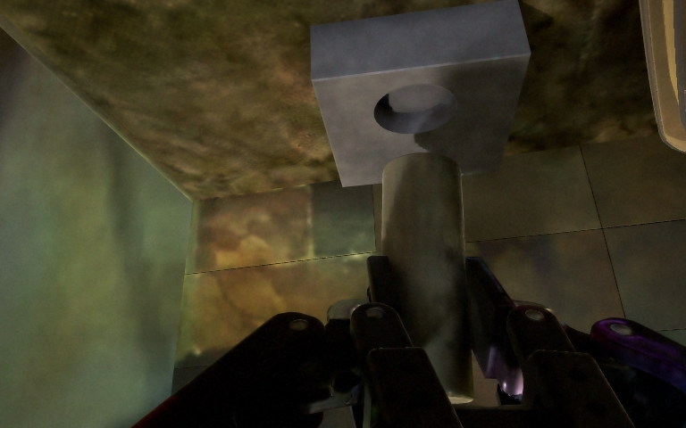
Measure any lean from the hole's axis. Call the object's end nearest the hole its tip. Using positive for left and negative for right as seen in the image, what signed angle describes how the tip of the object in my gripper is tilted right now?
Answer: -5°
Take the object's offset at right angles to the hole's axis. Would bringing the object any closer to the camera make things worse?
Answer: No
